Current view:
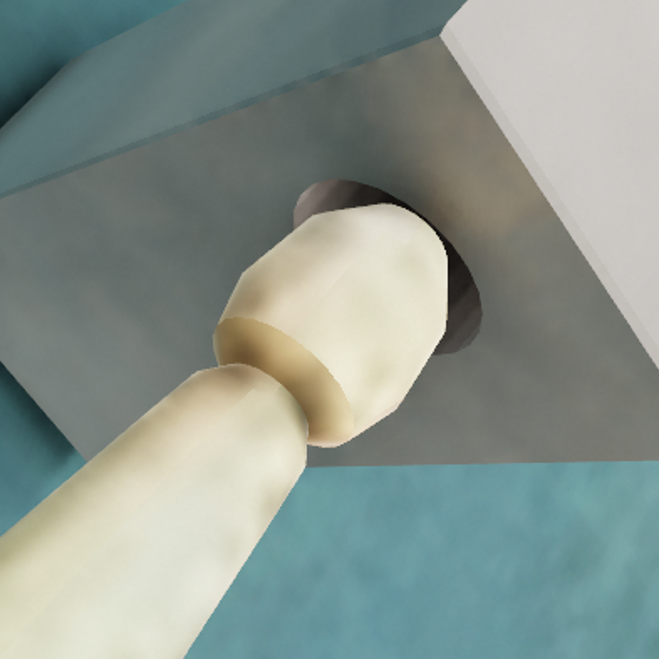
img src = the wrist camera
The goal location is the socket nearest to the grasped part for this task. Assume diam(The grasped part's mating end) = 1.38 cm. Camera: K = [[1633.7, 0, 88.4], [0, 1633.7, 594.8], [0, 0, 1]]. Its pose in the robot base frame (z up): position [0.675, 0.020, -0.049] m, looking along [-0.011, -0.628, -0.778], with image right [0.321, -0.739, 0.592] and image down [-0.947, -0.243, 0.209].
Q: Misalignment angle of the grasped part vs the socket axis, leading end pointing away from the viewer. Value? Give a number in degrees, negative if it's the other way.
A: +1

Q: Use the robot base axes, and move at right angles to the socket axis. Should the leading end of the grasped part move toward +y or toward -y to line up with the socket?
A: -y

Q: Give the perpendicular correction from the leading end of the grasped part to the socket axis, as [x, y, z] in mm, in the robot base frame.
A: [-2.5, -4.6, -6.9]

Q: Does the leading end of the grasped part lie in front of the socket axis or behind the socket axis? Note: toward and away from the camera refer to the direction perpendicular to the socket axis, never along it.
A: in front

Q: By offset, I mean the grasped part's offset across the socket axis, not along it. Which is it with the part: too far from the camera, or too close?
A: Too close to the camera, 8.7 mm.

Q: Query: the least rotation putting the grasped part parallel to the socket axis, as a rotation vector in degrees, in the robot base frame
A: [0, 0, 0]

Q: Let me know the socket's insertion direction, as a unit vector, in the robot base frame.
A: [0.88, -0.47, 0.00]

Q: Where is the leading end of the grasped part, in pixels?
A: [418, 227]

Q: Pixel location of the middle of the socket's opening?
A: [385, 270]

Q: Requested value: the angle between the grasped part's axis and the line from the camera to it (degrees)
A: 56

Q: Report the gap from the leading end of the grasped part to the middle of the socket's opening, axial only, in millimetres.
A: 1.1

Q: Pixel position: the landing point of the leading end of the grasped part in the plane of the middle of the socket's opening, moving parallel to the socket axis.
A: [427, 217]

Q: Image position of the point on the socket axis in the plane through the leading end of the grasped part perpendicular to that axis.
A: [376, 280]

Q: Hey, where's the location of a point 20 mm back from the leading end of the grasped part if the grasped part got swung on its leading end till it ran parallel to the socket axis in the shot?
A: [245, 425]
